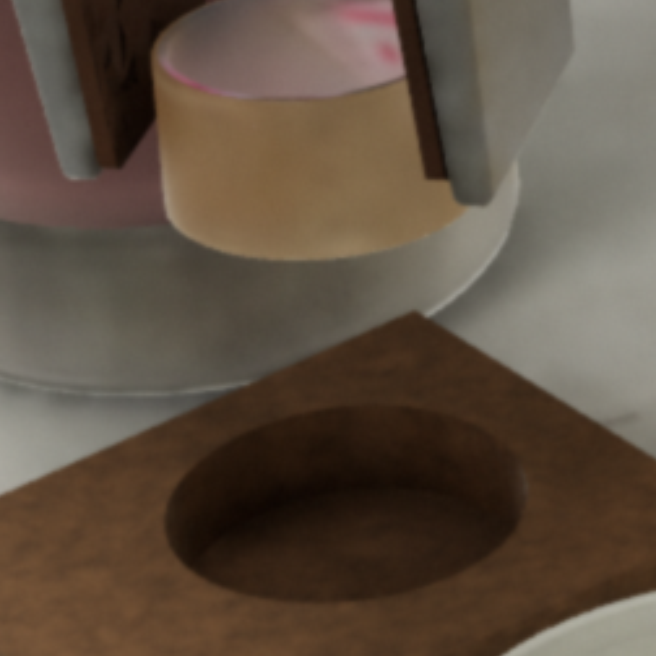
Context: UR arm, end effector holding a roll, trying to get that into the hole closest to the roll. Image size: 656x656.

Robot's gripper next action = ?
Swing the roll's top 4° towards the camera, pivoting on its bottom. Move the roll 2.0 mm left and 3.9 mm towards the camera. Then slide it straight in.
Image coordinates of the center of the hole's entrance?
[349, 501]
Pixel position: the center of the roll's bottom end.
[327, 190]
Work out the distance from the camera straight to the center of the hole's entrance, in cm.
62.7 cm
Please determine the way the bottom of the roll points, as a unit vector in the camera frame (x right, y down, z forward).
[0.13, 0.89, 0.43]
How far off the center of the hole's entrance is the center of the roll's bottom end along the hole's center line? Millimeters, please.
33.4 mm
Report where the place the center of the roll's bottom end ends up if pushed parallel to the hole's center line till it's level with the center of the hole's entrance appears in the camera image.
[365, 479]
